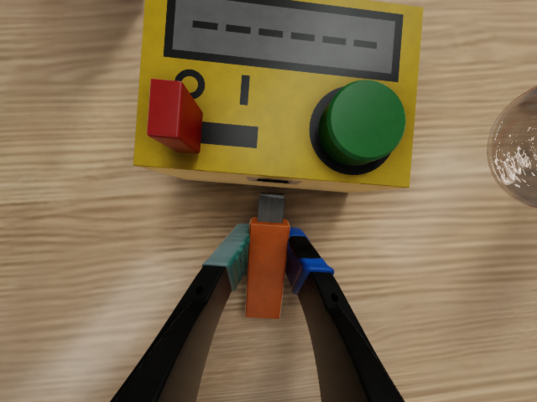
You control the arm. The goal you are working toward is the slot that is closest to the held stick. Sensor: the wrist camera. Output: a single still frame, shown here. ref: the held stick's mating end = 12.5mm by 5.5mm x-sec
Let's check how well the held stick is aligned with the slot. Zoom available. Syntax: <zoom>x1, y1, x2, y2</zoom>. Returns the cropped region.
<zoom>160, 160, 310, 310</zoom>
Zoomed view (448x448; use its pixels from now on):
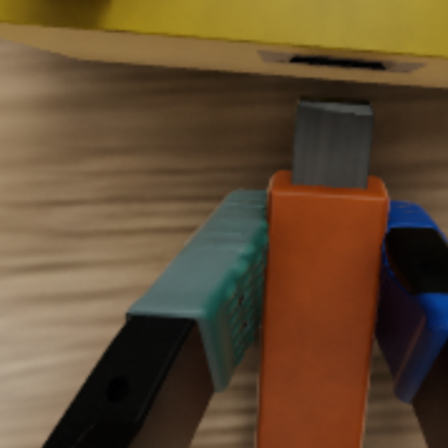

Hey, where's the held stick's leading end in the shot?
(335, 99)

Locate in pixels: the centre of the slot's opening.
(339, 63)

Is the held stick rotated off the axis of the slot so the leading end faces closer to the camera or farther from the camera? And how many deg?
closer, 14 deg

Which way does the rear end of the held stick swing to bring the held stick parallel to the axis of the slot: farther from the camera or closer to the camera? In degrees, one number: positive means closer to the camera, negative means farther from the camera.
14

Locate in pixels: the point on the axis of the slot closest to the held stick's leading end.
(336, 98)

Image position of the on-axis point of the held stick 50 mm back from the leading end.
(314, 361)

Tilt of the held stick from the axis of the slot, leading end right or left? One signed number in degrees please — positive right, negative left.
0

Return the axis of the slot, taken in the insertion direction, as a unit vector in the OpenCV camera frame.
[0.07, -1.00, 0.00]

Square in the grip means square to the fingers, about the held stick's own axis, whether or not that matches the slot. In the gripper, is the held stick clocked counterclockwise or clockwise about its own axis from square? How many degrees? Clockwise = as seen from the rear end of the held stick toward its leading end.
0 deg

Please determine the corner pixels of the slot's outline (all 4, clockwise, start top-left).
(290, 56), (391, 64), (383, 69), (291, 62)

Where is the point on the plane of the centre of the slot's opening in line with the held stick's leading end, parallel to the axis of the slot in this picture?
(337, 66)

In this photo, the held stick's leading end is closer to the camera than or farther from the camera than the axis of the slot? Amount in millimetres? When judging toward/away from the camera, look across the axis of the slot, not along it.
Can't tell exactly from this view: probably between 5.0 mm closer and 9.0 mm farther. A closer look or another angle would help.

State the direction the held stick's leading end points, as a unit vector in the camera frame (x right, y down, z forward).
[0.07, -0.96, -0.25]
